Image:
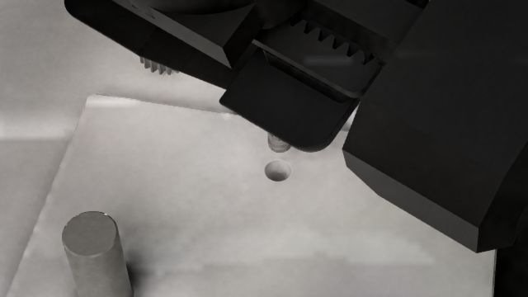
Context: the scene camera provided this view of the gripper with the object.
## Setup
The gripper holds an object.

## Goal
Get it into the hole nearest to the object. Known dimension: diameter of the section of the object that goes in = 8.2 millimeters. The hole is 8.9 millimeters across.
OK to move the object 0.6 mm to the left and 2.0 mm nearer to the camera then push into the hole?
Yes. It's already straight, so go ahead.
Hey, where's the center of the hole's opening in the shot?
[277, 170]
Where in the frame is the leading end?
[279, 143]
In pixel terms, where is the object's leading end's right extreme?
[292, 143]
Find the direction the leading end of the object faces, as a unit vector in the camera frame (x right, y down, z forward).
[0.01, 0.62, 0.78]
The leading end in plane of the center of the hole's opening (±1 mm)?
no
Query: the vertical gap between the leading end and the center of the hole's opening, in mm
12.6 mm
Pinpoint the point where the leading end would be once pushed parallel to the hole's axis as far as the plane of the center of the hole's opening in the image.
[279, 165]
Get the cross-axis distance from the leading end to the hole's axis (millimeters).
2.1 mm
